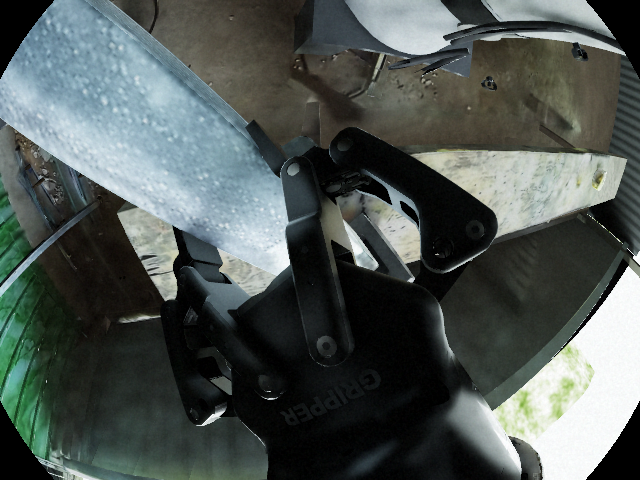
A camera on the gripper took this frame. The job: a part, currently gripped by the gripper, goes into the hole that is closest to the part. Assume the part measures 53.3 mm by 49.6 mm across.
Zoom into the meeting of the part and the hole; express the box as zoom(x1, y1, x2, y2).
zoom(70, 70, 430, 430)
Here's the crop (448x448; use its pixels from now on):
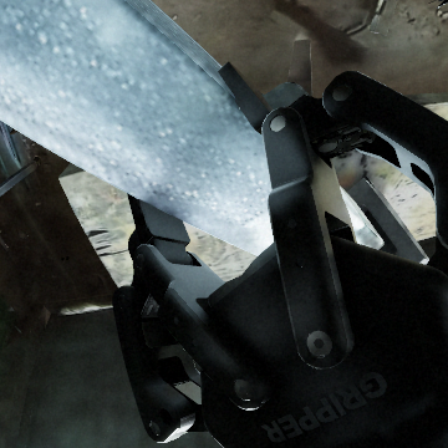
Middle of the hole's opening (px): (354, 246)
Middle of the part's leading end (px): (340, 241)
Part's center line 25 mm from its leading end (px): (325, 230)
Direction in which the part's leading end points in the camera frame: [0.50, 0.39, 0.77]

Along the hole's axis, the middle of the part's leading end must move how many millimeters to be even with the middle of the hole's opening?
Unclear from this far: about 16 to 43 mm. A closer look would help.
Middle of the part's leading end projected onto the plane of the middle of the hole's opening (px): (354, 246)
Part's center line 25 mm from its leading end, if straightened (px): (325, 235)

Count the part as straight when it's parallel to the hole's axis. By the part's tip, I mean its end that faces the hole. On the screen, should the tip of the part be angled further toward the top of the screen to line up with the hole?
Yes

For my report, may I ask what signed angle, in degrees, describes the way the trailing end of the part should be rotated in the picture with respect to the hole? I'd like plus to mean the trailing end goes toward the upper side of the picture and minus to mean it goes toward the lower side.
-8°

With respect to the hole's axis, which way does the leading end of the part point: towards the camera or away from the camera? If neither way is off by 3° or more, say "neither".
Towards

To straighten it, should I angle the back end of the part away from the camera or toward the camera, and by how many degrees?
Toward the camera, 4 degrees

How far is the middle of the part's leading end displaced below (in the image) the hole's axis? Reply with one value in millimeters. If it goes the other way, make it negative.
-0.2

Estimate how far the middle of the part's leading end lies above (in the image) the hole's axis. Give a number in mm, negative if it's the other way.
0.2

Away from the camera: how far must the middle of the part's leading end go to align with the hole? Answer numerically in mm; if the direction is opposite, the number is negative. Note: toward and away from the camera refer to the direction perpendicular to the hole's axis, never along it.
-0.9

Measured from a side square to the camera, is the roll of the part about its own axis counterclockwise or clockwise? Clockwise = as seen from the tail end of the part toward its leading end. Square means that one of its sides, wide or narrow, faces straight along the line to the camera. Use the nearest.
Clockwise
